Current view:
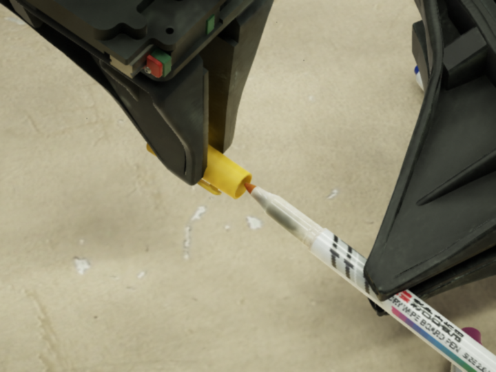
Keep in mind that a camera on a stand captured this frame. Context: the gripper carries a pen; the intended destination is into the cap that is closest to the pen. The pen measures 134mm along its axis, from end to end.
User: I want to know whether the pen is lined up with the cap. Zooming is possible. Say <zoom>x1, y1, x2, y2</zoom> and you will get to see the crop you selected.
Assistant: <zoom>220, 140, 330, 250</zoom>
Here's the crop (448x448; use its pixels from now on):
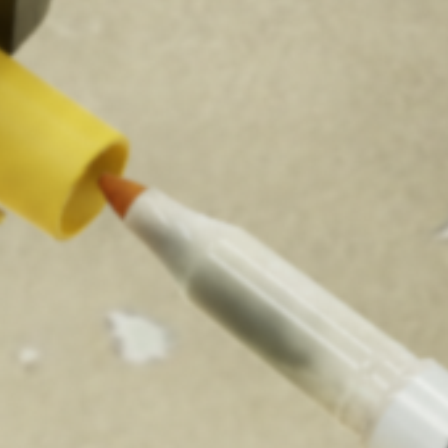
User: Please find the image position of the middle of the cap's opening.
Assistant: (92, 189)
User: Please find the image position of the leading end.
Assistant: (100, 177)
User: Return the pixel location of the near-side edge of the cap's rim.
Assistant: (78, 179)
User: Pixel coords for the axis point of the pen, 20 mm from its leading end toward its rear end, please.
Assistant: (274, 311)
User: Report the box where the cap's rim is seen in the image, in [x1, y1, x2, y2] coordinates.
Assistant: [59, 143, 125, 234]
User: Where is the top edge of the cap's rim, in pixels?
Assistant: (123, 144)
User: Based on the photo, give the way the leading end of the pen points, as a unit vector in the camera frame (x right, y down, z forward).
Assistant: [-0.74, -0.57, 0.35]
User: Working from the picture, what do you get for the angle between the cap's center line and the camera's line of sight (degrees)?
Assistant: 72
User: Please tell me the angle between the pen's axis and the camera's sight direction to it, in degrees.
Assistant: 69
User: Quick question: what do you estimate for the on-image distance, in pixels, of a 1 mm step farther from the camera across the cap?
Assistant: 3.7
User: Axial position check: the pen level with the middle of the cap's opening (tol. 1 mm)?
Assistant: Yes
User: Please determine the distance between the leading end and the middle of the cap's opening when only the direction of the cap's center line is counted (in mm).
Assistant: 0.4
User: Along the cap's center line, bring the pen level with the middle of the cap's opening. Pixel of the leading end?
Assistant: (96, 175)
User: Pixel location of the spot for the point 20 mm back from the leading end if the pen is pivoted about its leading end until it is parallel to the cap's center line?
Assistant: (285, 301)
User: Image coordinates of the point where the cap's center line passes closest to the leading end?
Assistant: (96, 191)
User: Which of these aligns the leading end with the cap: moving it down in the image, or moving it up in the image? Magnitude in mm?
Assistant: 1.2 mm down
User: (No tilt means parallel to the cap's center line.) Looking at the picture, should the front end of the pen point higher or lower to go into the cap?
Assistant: lower
